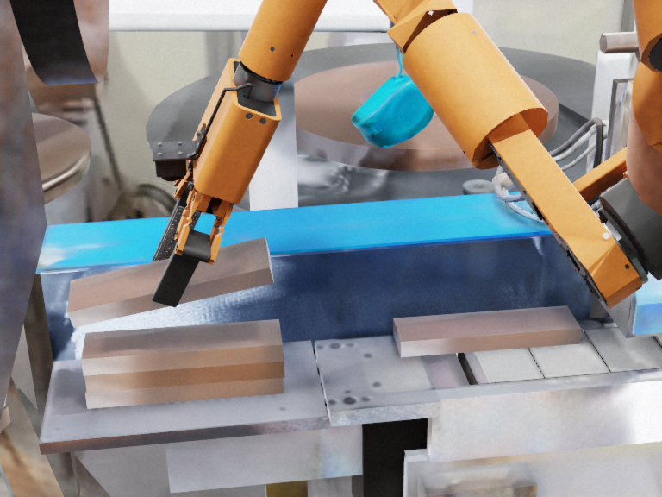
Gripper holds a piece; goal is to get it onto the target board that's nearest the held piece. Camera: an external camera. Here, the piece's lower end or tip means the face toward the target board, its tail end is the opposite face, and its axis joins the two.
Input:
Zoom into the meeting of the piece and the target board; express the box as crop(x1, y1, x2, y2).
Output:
crop(10, 150, 350, 490)
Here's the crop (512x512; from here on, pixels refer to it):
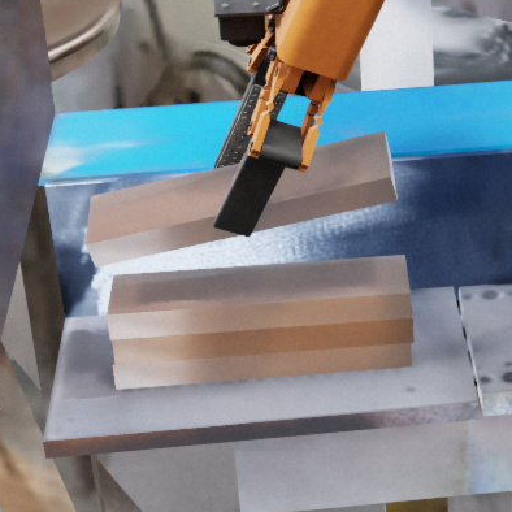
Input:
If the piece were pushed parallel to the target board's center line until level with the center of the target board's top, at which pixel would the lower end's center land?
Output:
[252, 286]
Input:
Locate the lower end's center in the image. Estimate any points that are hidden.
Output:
[245, 209]
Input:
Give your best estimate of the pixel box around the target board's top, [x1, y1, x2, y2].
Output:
[105, 254, 410, 315]
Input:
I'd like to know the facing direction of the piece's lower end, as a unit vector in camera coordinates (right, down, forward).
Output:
[0.17, 0.79, 0.59]
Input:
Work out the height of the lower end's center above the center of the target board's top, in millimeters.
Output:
51.5
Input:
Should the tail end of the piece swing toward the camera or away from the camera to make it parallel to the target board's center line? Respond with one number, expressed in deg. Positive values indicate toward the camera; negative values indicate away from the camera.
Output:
-9.1
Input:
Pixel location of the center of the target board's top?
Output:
[260, 283]
